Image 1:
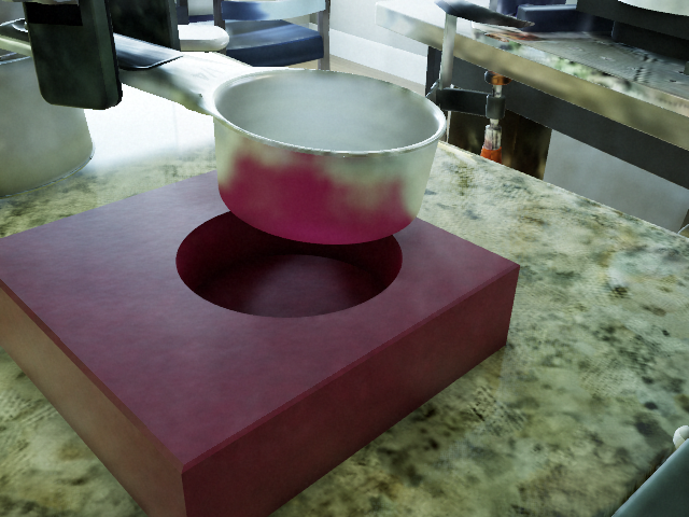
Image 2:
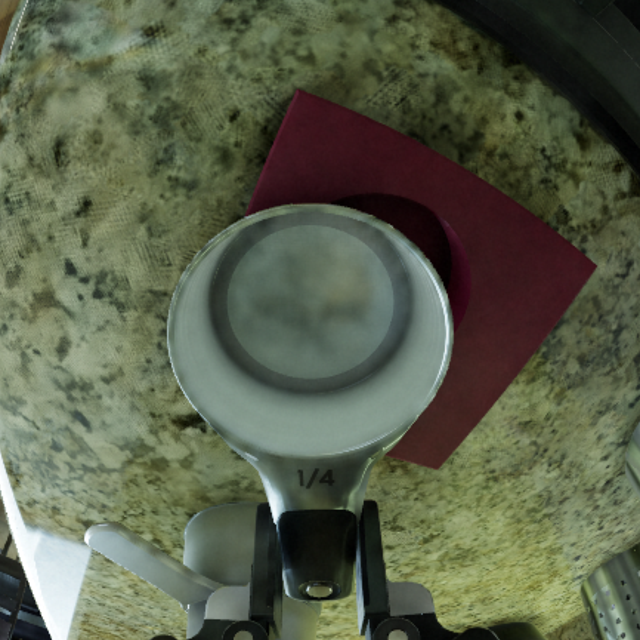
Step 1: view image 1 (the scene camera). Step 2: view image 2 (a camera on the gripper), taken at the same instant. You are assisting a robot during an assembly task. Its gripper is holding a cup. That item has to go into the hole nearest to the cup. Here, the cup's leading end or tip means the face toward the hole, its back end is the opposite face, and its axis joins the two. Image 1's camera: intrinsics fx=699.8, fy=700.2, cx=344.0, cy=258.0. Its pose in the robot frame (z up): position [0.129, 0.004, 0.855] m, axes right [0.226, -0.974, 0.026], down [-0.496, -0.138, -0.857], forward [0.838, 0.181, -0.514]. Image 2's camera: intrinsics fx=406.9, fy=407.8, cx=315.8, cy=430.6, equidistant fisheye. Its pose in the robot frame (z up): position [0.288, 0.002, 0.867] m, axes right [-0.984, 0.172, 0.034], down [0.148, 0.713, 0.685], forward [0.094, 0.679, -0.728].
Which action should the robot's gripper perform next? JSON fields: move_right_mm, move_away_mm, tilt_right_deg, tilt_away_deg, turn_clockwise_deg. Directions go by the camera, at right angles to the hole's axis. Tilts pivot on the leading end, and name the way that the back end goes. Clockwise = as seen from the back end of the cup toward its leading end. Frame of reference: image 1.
{"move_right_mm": -7.8, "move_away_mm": -15.7, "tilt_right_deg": -4, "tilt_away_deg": 1, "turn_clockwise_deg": 0}
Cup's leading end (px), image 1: [320, 196]
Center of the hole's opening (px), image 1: [290, 251]
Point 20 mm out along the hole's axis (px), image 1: [289, 180]
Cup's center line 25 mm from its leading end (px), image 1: [328, 107]
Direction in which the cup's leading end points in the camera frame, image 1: [-0.10, 0.85, 0.52]
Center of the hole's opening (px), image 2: [373, 294]
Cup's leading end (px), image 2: [310, 306]
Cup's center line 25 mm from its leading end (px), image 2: [310, 351]
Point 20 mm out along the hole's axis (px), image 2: [385, 329]
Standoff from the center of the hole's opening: 8.0 mm
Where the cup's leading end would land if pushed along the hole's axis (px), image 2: [309, 293]
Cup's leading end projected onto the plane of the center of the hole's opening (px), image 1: [319, 223]
